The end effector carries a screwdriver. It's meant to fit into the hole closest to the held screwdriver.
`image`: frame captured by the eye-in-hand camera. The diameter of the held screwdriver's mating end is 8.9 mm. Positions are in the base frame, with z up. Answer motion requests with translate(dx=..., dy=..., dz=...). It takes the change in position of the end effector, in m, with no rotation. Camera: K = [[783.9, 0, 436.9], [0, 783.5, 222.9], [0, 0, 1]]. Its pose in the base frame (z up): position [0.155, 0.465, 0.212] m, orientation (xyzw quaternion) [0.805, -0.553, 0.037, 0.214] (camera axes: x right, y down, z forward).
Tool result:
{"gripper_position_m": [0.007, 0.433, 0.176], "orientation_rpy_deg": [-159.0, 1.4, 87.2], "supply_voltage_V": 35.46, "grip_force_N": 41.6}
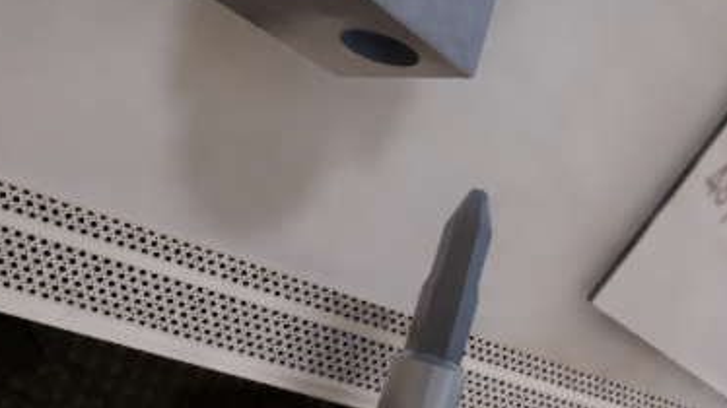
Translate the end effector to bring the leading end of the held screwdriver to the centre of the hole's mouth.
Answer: translate(dx=0.011, dy=0.015, dz=-0.012)
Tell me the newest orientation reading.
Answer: [-159.0, 1.4, 87.2]
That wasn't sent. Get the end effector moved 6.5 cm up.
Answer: translate(dx=0.000, dy=0.000, dz=0.065)
